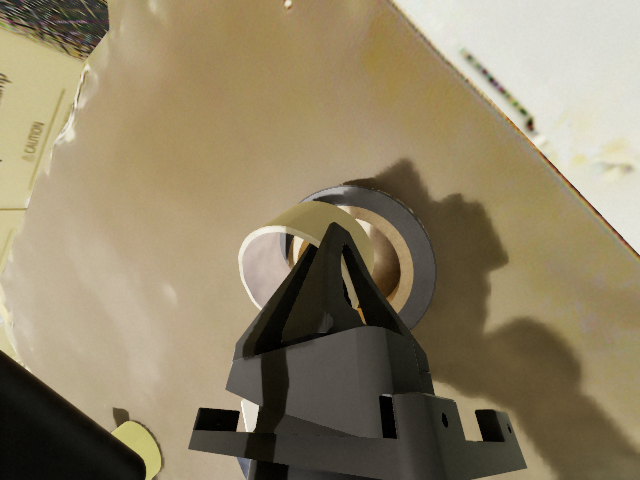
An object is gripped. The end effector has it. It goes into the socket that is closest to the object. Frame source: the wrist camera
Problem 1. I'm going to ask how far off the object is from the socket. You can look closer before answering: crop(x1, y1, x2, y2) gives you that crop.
crop(190, 90, 480, 380)
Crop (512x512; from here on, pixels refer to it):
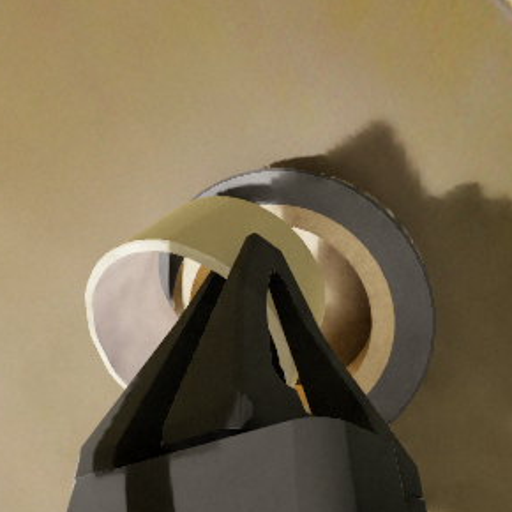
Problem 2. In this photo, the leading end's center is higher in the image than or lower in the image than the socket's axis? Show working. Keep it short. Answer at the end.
Leading end at [231, 286], socket at [273, 318]
Gap along the axis ≈ 14.2 mm
Pushed straight in, it lands at [241, 280]
Its miss has a component of 35.1 px toward the top of the picture
Scale that way ≈ 2.05 px/mm
Offset = 35.1 / 2.05 = 17.1 mm
So: higher
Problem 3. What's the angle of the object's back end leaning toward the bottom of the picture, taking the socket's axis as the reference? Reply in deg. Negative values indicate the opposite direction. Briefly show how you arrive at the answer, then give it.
Leading end at [231, 286]
10 mm back along its center line: [222, 297]
If it were straight, that would be at [223, 291]
The difference has a component of 6.6 px toward the bottom of the picture
At about 2.28 px/mm, that's 6.6 / 2.28 = 2.9 mm
Its back end leans asin(2.9 / 10) = 17° that way, so its leading end points toward the top of the picture
So: 17
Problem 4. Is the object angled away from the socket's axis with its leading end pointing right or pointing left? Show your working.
Leading end at [231, 286]
10 mm back along its center line: [222, 297]
If it were straight, that would be at [223, 291]
The difference has a component of 2.0 px left
At about 2.2 px/mm, that's 2.0 / 2.2 = 0.9 mm
Its back end leans asin(0.9 / 10) = 5° that way, so its leading end points right
So: right
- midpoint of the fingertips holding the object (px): [252, 250]
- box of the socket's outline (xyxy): [189, 225, 371, 406]
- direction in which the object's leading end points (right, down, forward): [0.41, -0.43, 0.80]
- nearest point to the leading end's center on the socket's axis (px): [265, 327]
